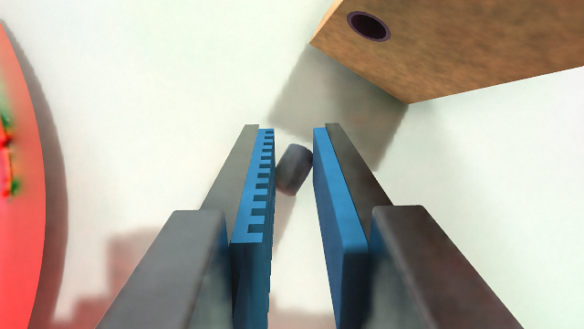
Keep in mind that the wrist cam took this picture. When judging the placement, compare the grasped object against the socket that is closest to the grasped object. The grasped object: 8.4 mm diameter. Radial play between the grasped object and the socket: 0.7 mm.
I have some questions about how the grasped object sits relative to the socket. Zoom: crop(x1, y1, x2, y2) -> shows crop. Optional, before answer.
crop(190, 0, 500, 310)
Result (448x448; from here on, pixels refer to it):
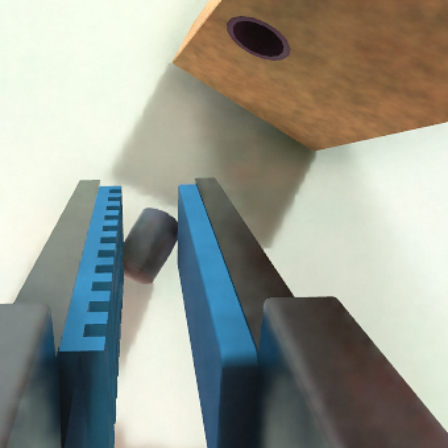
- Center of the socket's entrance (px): [257, 39]
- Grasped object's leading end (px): [163, 219]
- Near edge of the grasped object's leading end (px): [168, 210]
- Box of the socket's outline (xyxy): [232, 21, 283, 56]
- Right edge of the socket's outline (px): [282, 52]
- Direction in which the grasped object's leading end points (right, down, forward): [0.46, -0.80, 0.39]
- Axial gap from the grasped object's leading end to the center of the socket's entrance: 35.4 mm
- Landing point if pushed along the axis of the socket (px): [250, 53]
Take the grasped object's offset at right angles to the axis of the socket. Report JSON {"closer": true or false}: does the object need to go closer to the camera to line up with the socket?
{"closer": true}
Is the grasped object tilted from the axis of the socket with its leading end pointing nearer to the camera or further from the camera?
Further
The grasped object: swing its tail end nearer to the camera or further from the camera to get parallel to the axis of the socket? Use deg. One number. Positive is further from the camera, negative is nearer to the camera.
21
